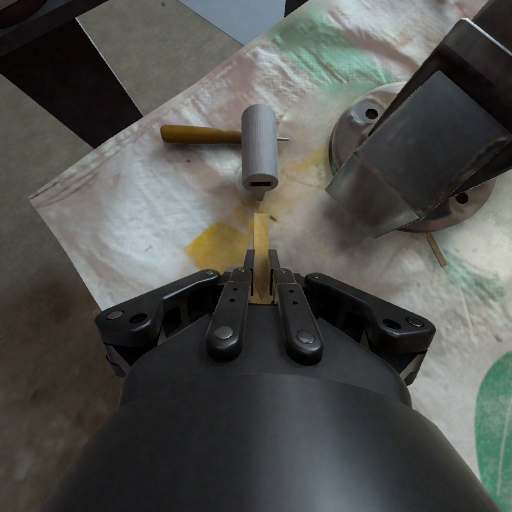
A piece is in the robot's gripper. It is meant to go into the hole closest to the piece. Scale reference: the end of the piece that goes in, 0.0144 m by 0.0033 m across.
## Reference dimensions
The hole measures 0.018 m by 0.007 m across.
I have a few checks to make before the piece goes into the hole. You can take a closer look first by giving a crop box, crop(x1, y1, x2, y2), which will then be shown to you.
crop(200, 150, 310, 260)
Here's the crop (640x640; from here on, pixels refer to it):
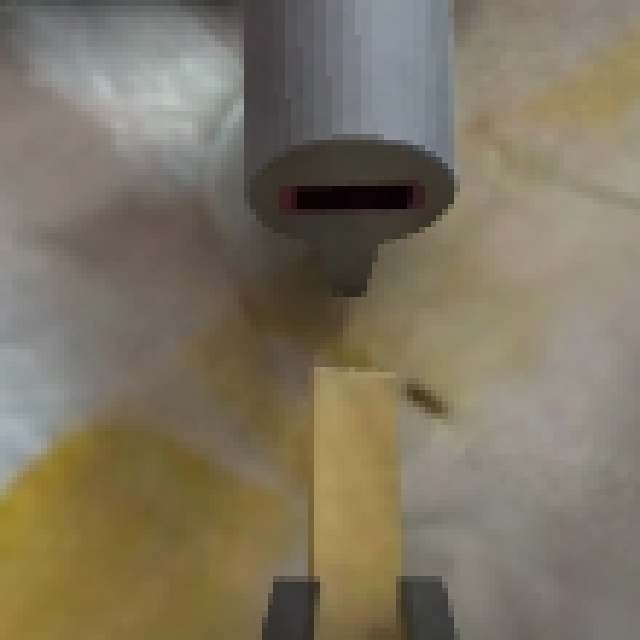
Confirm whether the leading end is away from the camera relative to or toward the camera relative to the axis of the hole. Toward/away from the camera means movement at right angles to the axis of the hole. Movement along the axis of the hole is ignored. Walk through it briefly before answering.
Leading end at (353, 371), hole at (351, 198)
Gap along the axis ≈ 23.0 mm
Pushed straight in, it lands at (349, 229)
Its miss has a component of 30.5 px away from the camera
Scale that way ≈ 3.23 px/mm
Offset = 30.5 / 3.23 = 9.4 mm
So: Away
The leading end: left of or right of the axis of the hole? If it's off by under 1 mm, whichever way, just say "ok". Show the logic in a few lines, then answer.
Leading end at (353, 371), hole at (351, 198)
Gap along the axis ≈ 23.0 mm
Pushed straight in, it lands at (349, 229)
Its miss has a component of 2.9 px left
Scale that way ≈ 6.61 px/mm
Offset = 2.9 / 6.61 = 0.4 mm
So: ok
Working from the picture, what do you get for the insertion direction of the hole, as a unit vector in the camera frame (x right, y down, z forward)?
[-0.02, -0.99, 0.13]
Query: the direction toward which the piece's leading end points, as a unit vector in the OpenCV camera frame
[-0.01, -0.99, 0.15]
